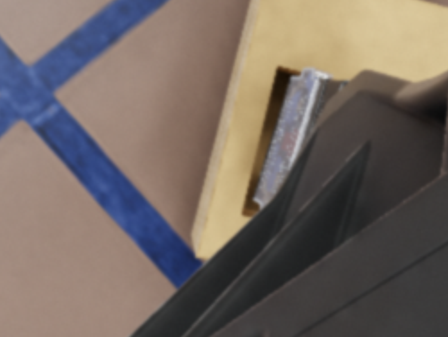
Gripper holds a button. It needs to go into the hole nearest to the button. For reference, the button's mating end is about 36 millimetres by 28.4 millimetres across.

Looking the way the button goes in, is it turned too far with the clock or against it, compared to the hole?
With it
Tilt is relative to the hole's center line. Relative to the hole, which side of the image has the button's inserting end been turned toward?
Left
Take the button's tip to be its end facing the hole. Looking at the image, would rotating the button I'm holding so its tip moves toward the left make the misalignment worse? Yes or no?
Yes
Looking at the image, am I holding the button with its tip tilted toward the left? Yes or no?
Yes
